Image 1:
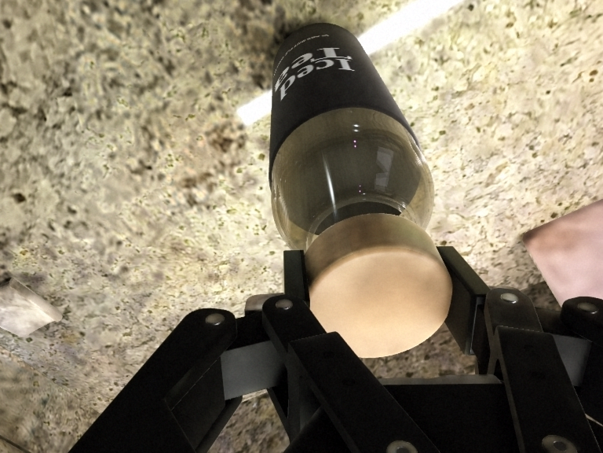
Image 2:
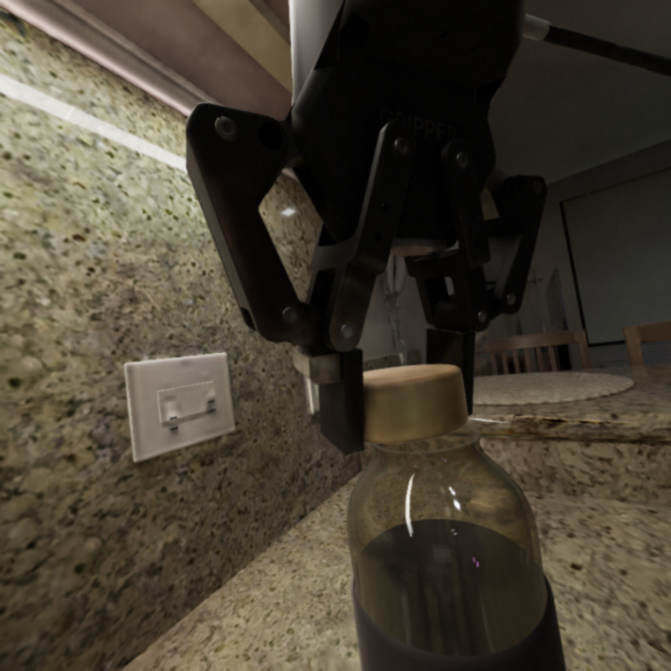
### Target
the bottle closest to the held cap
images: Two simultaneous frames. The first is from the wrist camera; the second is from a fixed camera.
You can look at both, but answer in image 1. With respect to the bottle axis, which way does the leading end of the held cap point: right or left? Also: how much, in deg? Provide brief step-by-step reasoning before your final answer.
Leading end at [368, 268]
20 mm back along its center line: [378, 306]
If it were straight, that would be at [377, 307]
The difference has a component of 0.9 px right
At about 3.05 px/mm, that's 0.9 / 3.05 = 0.3 mm
Its rear end leans asin(0.3 / 20) = 1° that way, so its leading end points left
Final answer: left, 1°
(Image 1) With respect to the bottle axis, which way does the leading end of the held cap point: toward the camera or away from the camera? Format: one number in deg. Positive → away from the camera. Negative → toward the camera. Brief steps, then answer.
If it were straight, the held cap would be seen about 41° from end-on
It's seen about 40° from end-on
Its rear end leans 41 - 40 = 1° toward the camera, so its leading end points away from the camera
Final answer: 1
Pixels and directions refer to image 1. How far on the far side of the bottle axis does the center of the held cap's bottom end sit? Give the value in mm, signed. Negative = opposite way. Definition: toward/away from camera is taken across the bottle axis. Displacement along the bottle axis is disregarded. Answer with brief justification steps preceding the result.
Image 1: leading end at [368, 268], bottle at [362, 245]
Image 2: leading end at [403, 423], bottle at [422, 434]
Let g be the gap along the axis, d the offset away from image 1's camera, and s the offset to the right in image 1
s ≈ -0.2 mm
In image 1 it looks 8.9 mm out along the axis: 0.62 g + 0.79 d = 8.9
In image 2 it looks 4.6 mm out along the axis: 0.96 g + 0.16 d - 0.23 s = 4.6
Solving: g = 3.3 mm, d = 8.7 mm
Final answer: 8.7
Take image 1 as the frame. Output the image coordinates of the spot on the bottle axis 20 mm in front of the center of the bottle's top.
[371, 281]
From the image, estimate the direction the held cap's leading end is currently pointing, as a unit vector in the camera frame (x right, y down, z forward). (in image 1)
[-0.05, -0.55, 0.84]
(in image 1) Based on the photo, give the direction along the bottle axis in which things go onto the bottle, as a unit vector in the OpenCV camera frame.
[-0.04, -0.57, 0.82]
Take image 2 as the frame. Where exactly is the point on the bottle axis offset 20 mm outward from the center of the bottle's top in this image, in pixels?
[414, 383]
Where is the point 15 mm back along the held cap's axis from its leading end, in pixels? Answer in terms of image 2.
[398, 387]
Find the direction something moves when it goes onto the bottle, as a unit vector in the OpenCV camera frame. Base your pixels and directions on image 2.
[0.14, 0.99, -0.05]
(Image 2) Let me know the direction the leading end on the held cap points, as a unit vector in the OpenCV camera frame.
[0.13, 0.99, -0.03]
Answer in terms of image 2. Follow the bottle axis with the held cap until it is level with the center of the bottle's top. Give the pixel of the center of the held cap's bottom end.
[404, 432]
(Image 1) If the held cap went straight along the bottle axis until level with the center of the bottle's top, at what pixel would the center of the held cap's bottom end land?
[366, 263]
